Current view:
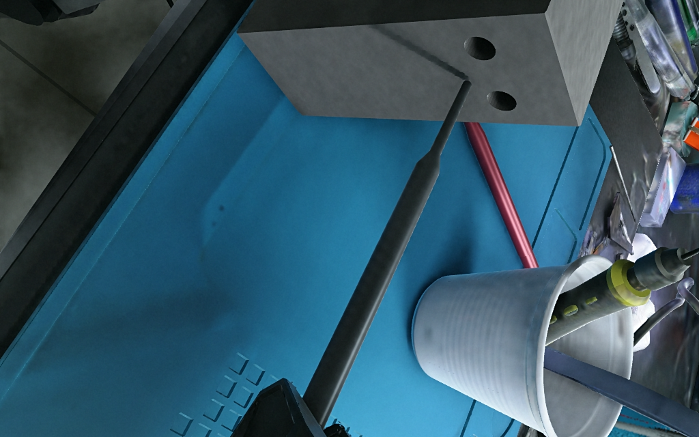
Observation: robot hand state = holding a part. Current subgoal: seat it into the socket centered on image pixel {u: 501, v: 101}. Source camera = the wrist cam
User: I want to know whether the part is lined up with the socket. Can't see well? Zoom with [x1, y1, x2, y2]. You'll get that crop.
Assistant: [360, 0, 550, 190]
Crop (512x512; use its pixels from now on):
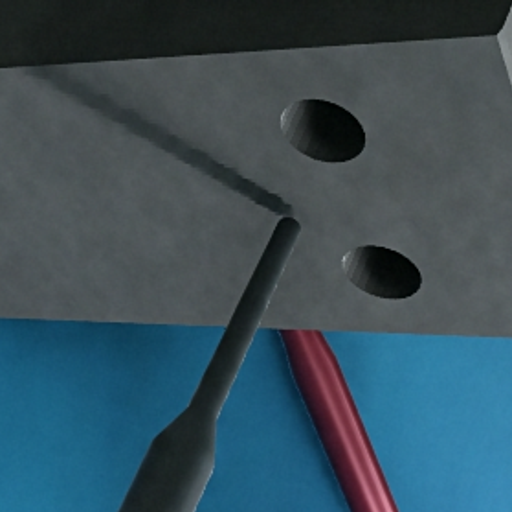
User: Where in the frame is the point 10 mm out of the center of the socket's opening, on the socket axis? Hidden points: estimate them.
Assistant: (349, 352)
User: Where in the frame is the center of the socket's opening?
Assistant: (381, 272)
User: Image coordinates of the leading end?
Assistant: (289, 227)
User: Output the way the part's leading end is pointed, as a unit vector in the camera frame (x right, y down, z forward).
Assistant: [0.39, -0.72, 0.58]
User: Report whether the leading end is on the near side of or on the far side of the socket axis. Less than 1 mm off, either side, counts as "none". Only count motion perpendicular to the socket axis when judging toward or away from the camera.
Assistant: near side
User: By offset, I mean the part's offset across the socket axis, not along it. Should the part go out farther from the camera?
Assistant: Yes
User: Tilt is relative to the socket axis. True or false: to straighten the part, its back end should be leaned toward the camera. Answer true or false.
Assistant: false
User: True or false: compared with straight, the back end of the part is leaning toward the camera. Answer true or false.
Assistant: true
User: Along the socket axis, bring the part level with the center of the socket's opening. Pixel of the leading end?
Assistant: (295, 213)
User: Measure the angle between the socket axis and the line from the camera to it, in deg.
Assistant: 53.8
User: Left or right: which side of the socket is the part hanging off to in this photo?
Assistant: left
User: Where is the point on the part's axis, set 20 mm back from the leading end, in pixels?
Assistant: (227, 359)
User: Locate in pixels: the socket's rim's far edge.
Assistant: (371, 294)
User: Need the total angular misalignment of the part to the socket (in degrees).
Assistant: 14.2
